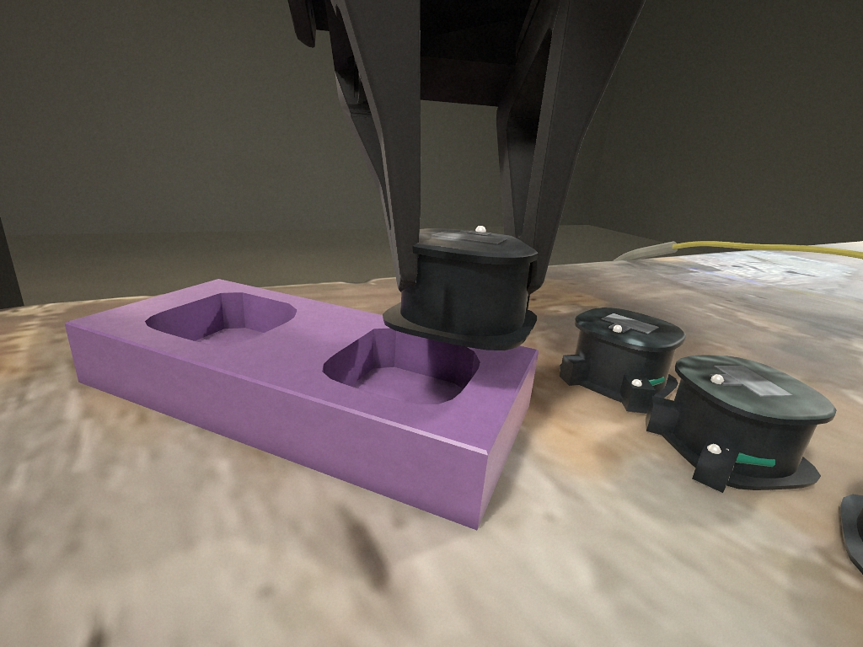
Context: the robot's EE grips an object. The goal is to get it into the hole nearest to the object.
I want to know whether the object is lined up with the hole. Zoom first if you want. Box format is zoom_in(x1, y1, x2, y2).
zoom_in(140, 80, 640, 580)
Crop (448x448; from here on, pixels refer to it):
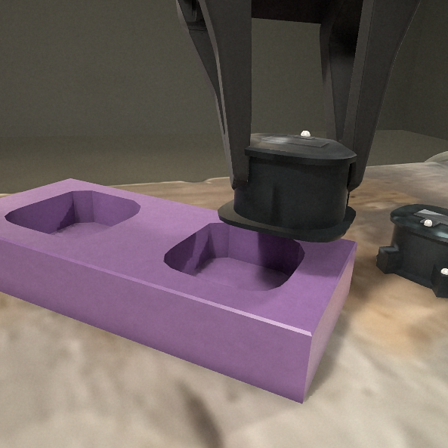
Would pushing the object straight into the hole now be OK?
Not yet. Swing the object's rear end 2° closer to the camera, pivoting on its leading end. Move the object 14.1 mm left and 1.3 mm closer to the camera. Then guide it straight in.
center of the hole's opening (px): (239, 251)
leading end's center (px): (290, 213)
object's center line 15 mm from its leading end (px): (295, 163)
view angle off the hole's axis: 64°
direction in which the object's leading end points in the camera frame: [-0.07, 0.94, 0.33]
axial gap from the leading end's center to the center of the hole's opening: 12.9 mm
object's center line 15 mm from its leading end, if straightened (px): (295, 163)
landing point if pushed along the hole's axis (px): (286, 253)
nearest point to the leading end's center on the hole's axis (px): (242, 211)
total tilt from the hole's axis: 2°
